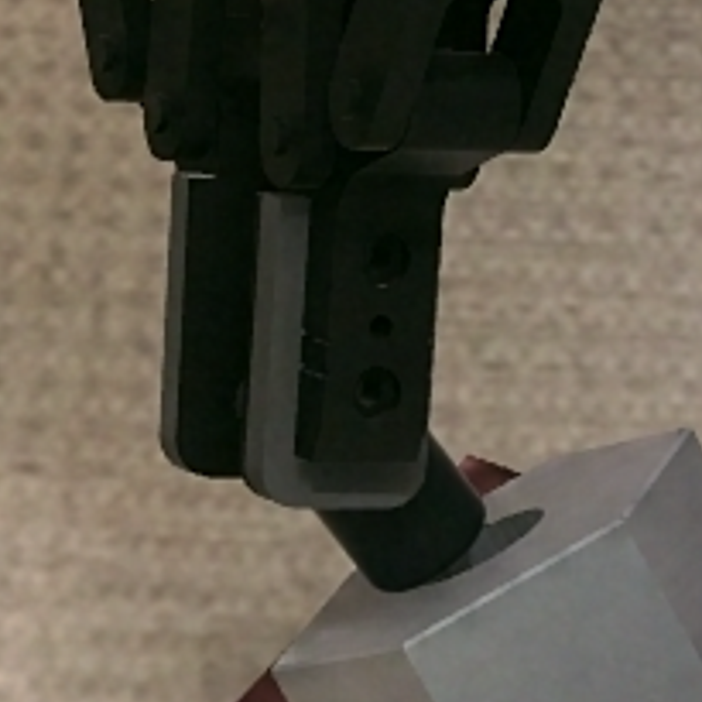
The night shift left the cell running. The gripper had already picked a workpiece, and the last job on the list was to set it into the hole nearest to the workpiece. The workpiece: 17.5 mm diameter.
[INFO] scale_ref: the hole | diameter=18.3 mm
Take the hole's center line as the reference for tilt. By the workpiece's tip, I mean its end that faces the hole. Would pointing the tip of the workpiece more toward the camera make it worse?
No

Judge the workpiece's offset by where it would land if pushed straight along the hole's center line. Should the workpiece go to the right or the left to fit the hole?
It should go to the right.

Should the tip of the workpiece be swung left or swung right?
It should be swung left.
